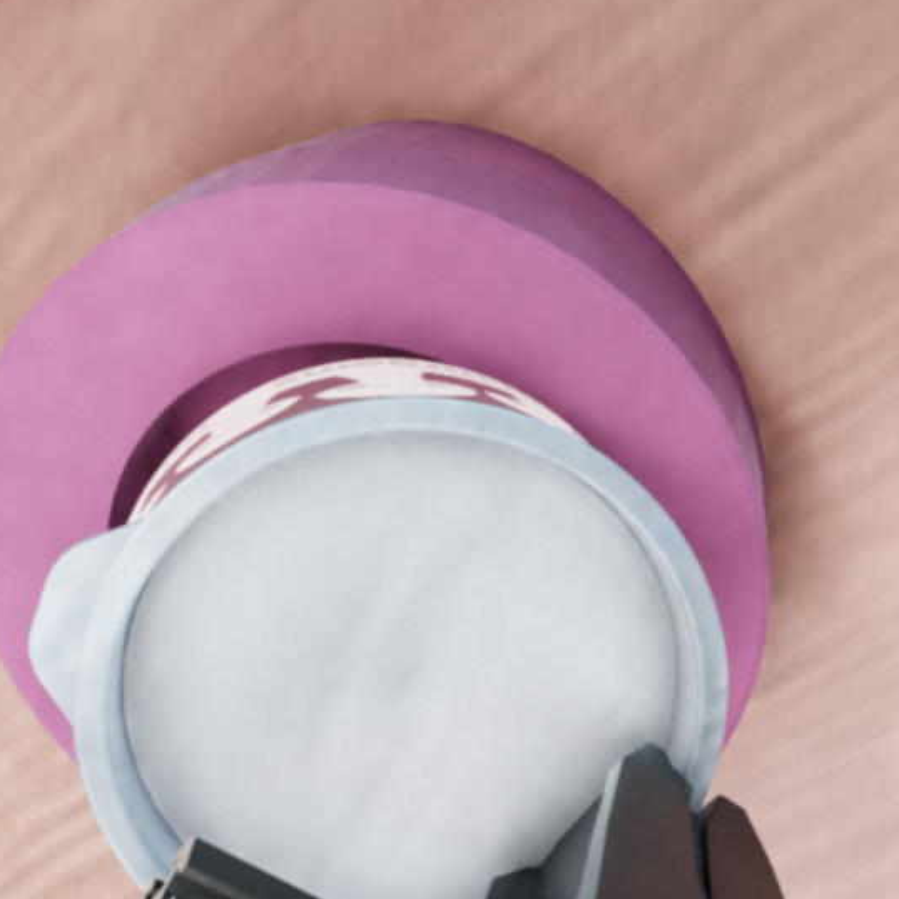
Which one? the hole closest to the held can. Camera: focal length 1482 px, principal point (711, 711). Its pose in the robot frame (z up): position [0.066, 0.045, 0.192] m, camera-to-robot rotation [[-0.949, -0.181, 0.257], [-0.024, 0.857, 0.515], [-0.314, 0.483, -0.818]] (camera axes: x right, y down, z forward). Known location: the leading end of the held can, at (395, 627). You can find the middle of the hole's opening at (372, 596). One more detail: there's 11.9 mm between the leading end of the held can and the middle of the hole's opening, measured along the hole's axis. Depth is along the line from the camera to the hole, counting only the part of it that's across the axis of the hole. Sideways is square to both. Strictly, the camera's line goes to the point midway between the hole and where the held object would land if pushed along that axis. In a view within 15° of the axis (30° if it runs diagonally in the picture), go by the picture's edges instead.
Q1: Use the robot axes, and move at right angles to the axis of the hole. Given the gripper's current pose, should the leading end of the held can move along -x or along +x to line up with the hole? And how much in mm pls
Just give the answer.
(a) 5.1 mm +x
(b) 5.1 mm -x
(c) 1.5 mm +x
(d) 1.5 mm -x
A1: a
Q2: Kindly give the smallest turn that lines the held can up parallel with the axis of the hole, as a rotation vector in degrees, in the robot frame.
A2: [-10, 15, -3]
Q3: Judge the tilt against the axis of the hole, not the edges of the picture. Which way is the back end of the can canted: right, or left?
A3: It's canted right.
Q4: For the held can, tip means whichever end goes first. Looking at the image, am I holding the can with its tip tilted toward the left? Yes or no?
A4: Yes
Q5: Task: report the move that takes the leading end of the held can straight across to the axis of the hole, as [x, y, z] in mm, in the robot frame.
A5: [5.1, 1.9, 1.7]
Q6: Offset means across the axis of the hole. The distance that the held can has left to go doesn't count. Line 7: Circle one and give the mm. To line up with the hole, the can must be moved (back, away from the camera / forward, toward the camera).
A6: Back, away from the camera, 3.9 mm
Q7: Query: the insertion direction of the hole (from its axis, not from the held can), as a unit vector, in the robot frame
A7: [0.32, -0.01, -0.95]
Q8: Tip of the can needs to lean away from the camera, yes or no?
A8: No
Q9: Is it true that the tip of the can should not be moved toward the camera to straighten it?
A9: No
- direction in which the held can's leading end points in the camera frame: [-0.26, -0.35, 0.90]
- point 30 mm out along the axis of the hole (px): (320, 716)
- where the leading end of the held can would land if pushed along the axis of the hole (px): (411, 584)
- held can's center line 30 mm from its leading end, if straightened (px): (344, 761)
